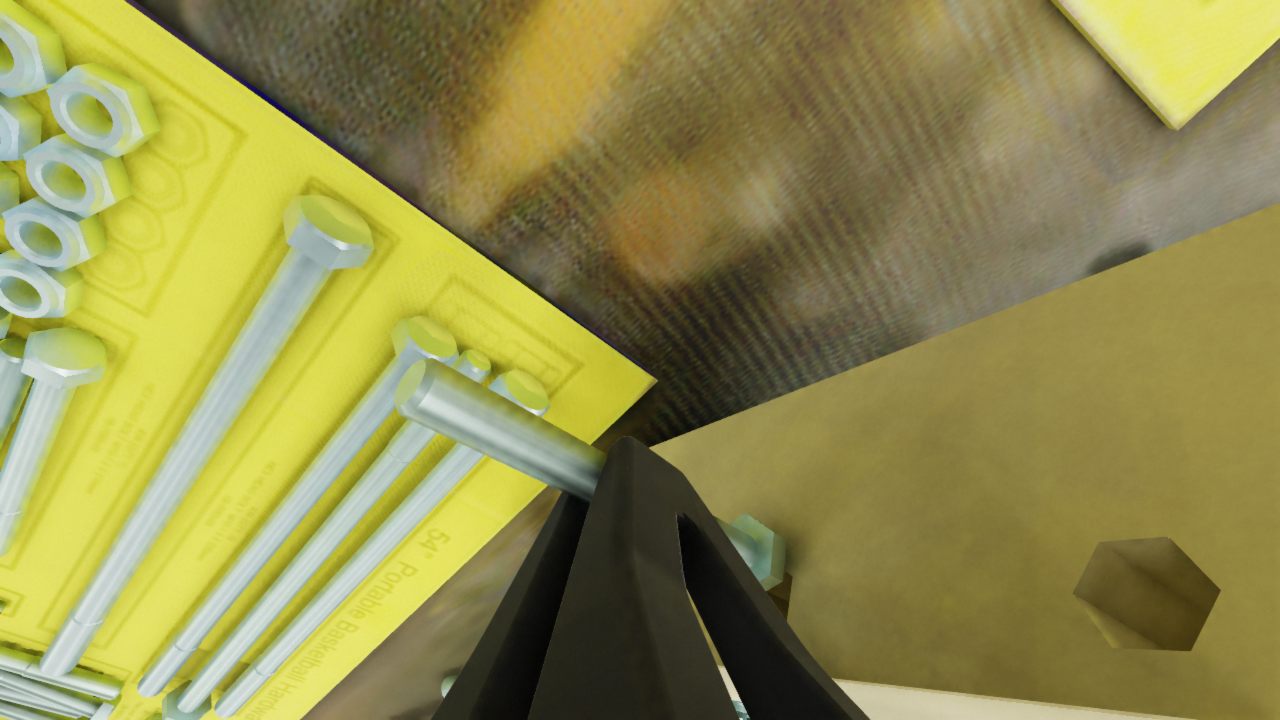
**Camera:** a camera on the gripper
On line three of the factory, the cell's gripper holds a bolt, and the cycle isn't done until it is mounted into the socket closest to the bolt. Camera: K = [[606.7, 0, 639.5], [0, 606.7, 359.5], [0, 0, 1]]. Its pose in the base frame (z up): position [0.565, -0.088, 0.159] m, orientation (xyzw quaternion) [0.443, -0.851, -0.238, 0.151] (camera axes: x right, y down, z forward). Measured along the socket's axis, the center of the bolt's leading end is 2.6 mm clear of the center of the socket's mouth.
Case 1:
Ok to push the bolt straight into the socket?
Not yet. Swing the bolt's tail end 17° away from the camera, pivoting on its leading end. Shift the bolt 5.9 mm down in the image and 2.5 mm toward the camera. Then guide it straight in.
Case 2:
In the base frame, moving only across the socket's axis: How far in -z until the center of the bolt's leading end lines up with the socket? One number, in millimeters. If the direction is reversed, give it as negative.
-5.7
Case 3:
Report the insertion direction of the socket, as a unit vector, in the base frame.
[-0.94, -0.34, 0.00]
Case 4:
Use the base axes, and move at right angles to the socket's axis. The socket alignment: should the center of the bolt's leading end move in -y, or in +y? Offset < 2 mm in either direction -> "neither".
+y
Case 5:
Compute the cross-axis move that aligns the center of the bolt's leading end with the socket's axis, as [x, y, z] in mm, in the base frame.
[-1.0, 2.7, 5.7]
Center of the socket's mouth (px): [763, 599]
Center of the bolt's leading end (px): [756, 560]
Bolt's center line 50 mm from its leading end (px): [566, 463]
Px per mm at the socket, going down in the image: 5.6
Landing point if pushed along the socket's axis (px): [766, 565]
